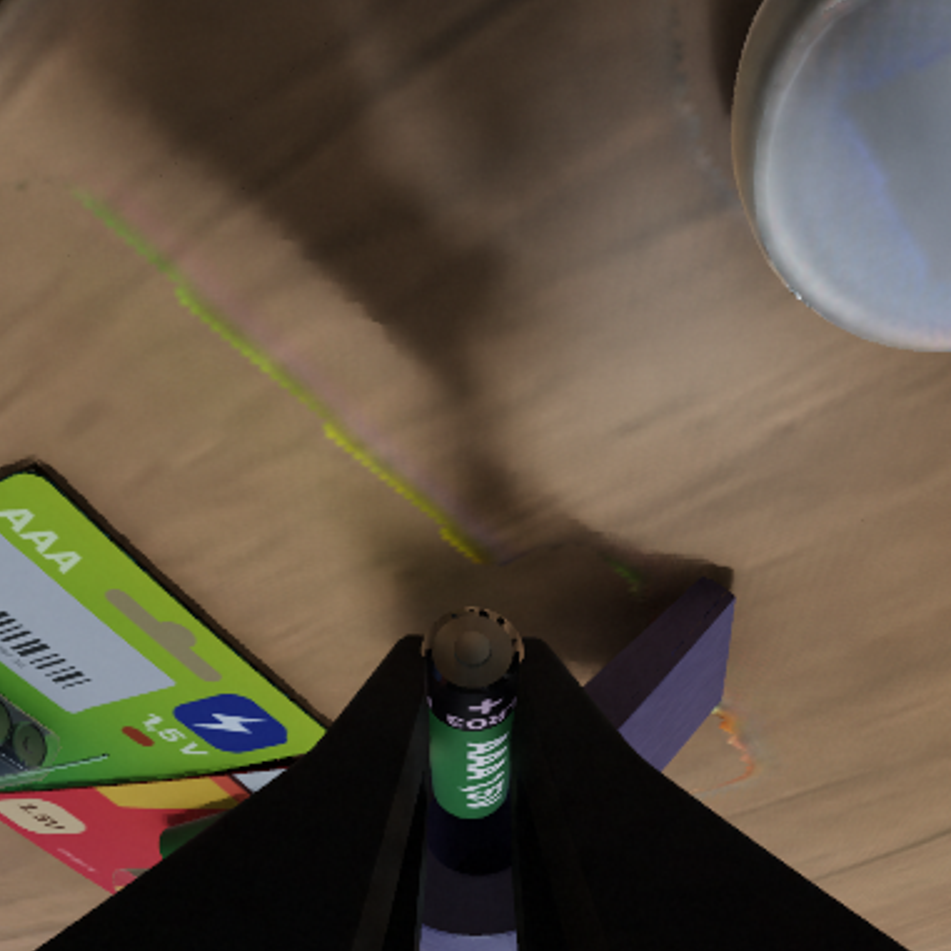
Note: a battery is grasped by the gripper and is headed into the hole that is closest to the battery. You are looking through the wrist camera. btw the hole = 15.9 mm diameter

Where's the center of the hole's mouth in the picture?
(479, 823)

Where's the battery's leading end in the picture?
(470, 784)

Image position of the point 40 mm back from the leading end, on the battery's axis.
(472, 664)

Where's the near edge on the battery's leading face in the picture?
(479, 819)

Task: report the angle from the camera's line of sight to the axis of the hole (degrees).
25°

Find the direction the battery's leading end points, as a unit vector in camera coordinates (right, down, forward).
[-0.05, 0.62, 0.79]

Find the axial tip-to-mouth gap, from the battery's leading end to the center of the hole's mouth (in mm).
7.7 mm

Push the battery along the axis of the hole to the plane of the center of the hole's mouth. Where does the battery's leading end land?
(476, 807)

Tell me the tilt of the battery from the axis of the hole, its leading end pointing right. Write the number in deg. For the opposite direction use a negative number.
-5

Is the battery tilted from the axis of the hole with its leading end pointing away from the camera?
yes

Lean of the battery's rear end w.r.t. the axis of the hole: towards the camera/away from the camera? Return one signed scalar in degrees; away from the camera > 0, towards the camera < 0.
-10

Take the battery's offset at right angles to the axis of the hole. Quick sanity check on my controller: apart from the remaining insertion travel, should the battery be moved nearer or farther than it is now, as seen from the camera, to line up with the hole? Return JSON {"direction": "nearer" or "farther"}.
{"direction": "nearer"}

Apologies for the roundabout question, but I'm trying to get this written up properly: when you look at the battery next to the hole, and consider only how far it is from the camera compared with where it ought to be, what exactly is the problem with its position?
It's too far from the camera
